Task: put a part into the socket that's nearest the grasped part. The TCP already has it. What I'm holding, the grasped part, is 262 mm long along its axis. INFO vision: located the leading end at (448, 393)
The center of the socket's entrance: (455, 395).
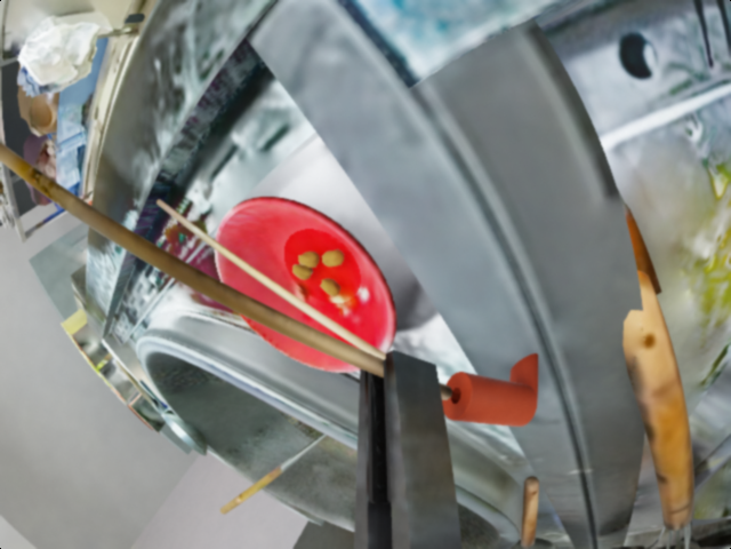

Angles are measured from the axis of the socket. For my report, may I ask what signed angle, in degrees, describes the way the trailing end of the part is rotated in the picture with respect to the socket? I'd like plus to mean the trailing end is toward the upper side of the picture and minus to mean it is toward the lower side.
+7°

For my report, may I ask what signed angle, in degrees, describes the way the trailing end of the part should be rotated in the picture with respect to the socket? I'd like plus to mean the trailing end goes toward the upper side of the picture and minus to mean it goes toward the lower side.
-7°

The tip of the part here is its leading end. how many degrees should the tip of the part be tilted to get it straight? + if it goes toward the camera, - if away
+14°

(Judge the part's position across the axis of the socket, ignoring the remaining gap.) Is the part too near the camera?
No

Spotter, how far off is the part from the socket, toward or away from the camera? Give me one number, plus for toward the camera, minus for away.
-2.9 mm

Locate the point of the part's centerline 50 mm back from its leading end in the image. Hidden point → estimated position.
(357, 357)

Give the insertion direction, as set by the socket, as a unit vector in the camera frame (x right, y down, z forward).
[0.92, 0.31, 0.22]

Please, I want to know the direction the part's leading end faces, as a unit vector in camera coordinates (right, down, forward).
[0.79, 0.46, 0.40]

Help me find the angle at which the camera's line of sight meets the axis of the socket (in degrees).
55 degrees

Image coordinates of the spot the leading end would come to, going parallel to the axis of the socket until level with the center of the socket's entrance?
(452, 394)

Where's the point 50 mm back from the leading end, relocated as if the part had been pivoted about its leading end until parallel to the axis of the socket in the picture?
(340, 370)

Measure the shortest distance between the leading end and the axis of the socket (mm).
2.9 mm
